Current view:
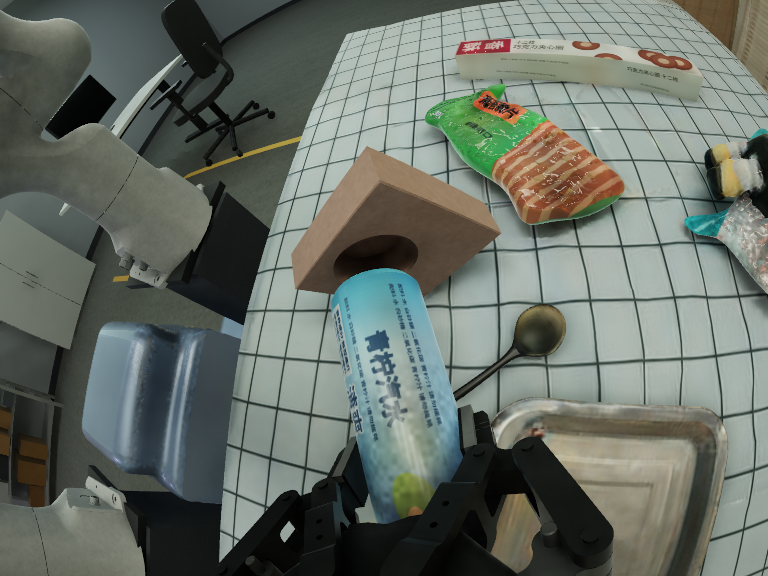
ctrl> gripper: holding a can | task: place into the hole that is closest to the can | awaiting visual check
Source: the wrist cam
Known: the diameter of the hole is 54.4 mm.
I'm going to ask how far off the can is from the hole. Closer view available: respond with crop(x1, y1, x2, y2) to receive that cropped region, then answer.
crop(160, 206, 530, 576)
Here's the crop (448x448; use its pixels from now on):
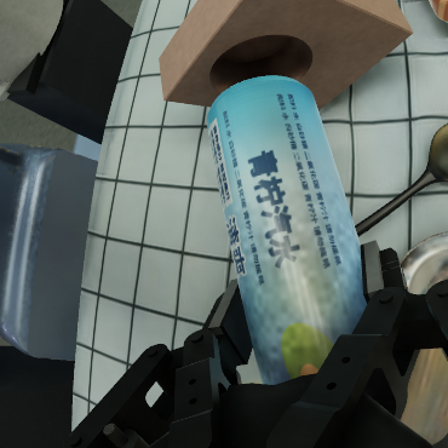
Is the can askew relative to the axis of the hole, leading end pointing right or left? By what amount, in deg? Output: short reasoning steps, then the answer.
Leading end at (258, 102)
50 mm back along its center line: (282, 199)
If it were straight, that would be at (284, 198)
The difference has a component of 1.9 px left
At about 2.28 px/mm, that's 1.9 / 2.28 = 0.8 mm
Its tail end leans asin(0.8 / 50) = 1° that way, so its leading end points right
Final answer: right, 1 degree
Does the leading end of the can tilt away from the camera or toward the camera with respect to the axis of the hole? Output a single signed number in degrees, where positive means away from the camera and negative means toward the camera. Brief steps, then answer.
If it were straight, the can would be seen about 61° from end-on
It's seen about 61° from end-on
Its tail end leans 61 - 61 = 0°
Final answer: 0
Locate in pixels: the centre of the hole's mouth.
(261, 69)
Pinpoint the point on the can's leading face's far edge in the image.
(265, 123)
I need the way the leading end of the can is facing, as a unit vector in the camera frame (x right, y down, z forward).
[-0.23, -0.84, 0.49]
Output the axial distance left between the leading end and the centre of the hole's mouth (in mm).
18.1 mm
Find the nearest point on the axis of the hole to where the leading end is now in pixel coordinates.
(270, 99)
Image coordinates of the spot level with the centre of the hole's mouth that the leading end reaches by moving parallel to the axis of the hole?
(250, 73)
